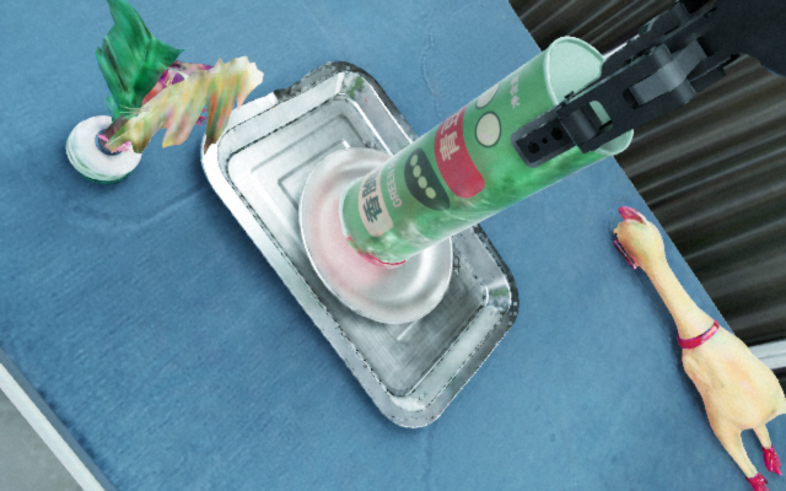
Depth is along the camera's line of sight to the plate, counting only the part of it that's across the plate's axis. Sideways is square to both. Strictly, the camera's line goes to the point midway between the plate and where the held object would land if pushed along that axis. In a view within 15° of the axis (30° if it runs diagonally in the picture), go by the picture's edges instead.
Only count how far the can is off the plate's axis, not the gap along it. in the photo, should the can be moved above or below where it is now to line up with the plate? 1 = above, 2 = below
2

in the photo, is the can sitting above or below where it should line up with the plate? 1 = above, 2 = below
1
